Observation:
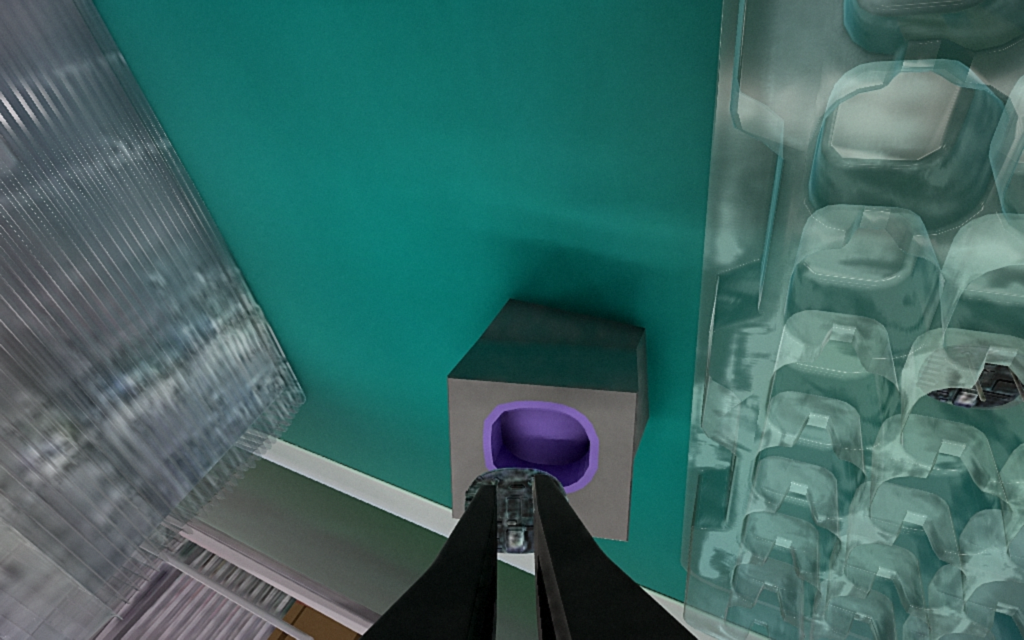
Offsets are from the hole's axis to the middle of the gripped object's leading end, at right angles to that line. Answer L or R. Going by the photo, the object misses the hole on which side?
L

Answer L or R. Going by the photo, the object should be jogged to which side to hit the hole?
R

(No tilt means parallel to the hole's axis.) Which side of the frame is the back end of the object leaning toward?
Right

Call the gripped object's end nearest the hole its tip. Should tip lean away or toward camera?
toward

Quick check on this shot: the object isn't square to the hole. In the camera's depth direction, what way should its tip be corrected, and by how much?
Toward the camera, 12°
